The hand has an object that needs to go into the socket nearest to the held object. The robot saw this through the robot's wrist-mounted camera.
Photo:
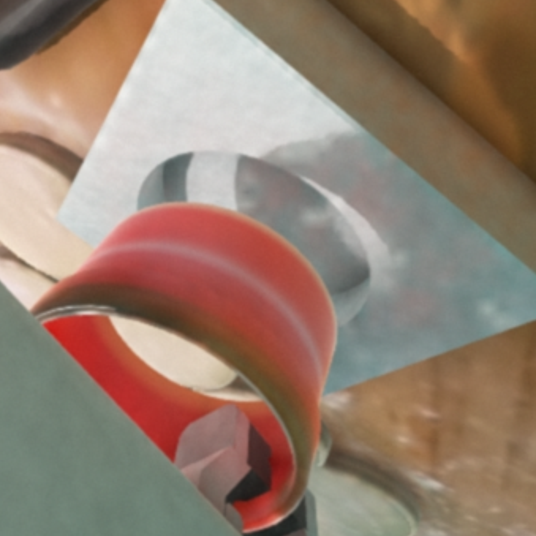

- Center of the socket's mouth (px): (245, 254)
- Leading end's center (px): (209, 314)
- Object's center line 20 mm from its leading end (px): (180, 366)
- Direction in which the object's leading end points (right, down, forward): [0.36, -0.60, 0.72]
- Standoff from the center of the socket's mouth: 23.5 mm
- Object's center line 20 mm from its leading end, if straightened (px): (173, 375)
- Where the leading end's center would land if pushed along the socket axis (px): (244, 251)

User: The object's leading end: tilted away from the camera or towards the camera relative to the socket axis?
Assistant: Away

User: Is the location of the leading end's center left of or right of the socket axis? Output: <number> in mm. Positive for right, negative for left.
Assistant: -0.6

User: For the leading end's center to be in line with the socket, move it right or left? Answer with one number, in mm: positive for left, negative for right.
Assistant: -0.6

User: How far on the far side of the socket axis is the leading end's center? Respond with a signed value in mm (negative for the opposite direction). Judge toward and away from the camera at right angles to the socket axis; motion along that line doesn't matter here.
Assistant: -0.7
